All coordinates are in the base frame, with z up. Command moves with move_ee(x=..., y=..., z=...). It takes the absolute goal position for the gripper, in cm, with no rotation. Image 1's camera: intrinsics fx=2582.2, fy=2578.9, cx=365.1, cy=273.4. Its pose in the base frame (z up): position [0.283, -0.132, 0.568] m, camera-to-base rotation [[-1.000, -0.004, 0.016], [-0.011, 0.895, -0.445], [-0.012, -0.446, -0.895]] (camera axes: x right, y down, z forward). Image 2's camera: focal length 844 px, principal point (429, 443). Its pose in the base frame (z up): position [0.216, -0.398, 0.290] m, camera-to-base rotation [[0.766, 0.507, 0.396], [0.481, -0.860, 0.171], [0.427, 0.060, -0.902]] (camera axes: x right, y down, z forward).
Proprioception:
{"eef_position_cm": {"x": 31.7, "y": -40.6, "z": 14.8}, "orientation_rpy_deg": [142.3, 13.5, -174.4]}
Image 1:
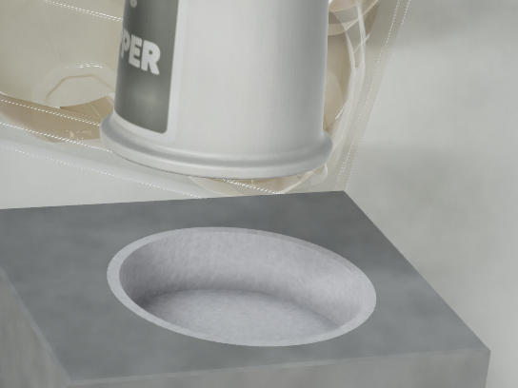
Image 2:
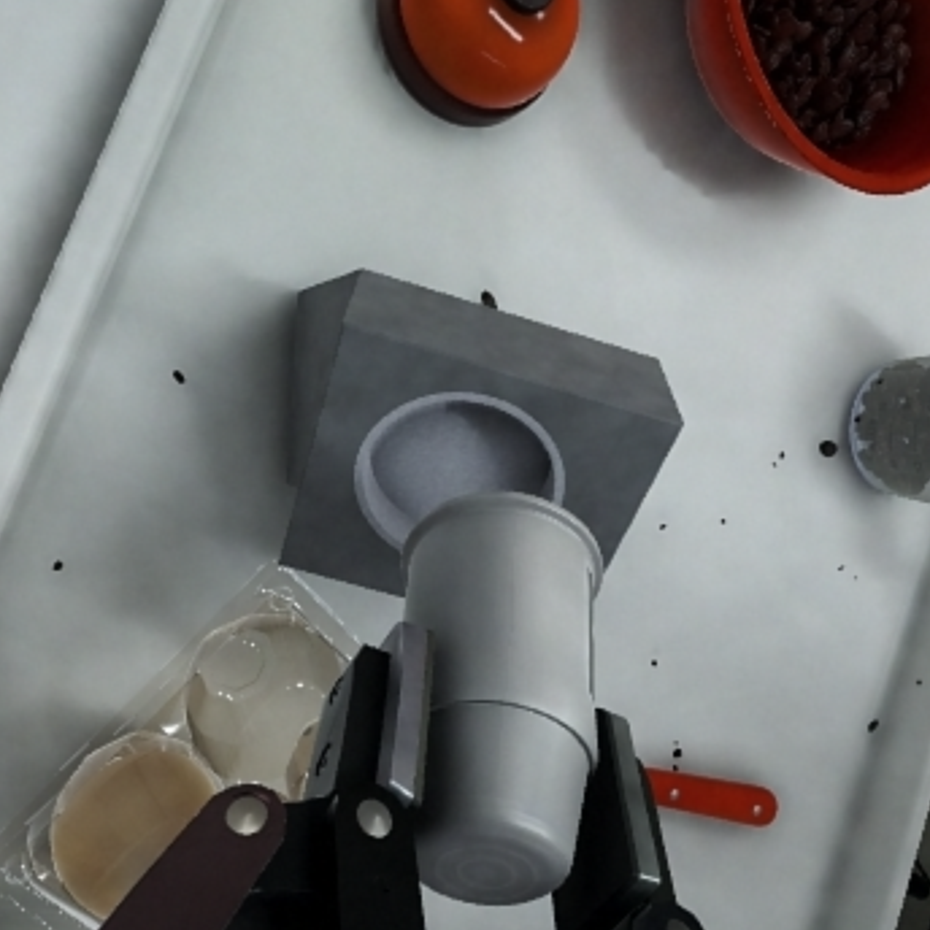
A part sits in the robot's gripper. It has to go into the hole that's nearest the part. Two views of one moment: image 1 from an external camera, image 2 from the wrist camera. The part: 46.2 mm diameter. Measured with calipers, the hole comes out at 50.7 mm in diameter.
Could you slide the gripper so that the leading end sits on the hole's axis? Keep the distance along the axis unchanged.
move_ee(x=30.9, y=-41.1, z=14.3)
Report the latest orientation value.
[142.3, 13.5, -174.4]
